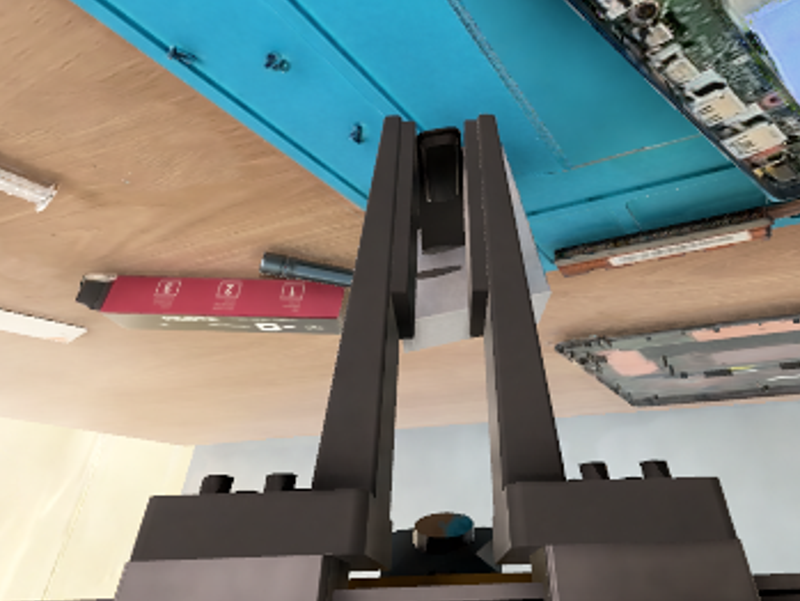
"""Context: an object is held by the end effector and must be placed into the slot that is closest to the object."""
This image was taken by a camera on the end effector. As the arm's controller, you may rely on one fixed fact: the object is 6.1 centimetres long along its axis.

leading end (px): (445, 251)
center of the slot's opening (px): (437, 272)
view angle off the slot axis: 22°
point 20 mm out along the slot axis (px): (436, 243)
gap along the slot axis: 0.7 mm
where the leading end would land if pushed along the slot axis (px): (445, 251)
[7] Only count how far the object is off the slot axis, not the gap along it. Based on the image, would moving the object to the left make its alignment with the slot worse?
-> No
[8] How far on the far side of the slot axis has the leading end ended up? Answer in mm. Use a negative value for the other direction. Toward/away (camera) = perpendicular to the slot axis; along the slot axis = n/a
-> 6.6
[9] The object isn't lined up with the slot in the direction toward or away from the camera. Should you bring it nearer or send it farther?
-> Nearer
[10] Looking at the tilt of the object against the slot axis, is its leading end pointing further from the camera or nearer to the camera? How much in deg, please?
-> 1° nearer
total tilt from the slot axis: 1°
